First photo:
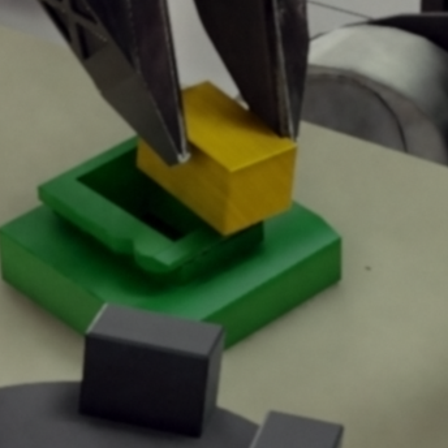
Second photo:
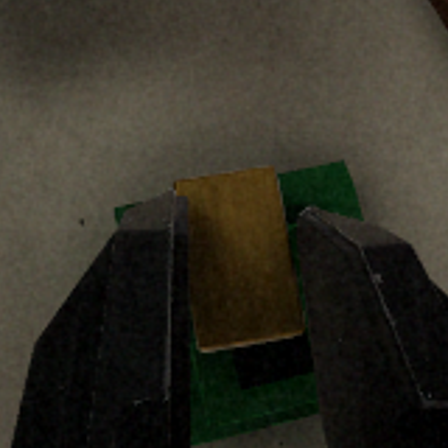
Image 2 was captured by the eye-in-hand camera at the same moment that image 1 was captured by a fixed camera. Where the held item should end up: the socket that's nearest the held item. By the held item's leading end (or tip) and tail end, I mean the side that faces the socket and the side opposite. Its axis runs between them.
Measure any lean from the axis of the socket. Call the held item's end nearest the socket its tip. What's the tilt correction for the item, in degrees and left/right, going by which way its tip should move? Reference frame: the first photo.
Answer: 6° right
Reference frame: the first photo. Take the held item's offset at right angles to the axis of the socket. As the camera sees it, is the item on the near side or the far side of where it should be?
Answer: the near side
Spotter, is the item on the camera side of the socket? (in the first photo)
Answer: Yes
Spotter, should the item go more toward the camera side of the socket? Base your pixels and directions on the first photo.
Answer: No
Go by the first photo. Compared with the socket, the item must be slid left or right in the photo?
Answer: Left
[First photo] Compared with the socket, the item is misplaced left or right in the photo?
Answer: Right
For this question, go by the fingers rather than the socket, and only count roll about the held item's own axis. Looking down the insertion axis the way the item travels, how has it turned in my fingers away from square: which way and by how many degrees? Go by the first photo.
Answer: Counterclockwise, 9 degrees
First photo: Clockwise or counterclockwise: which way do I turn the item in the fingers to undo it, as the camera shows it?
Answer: clockwise
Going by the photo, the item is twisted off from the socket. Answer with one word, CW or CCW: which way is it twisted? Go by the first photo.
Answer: CW
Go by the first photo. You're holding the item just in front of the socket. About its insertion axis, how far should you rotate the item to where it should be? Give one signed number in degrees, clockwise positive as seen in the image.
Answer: -4°
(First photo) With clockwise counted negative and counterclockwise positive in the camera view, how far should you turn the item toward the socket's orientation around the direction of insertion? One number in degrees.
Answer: +4°
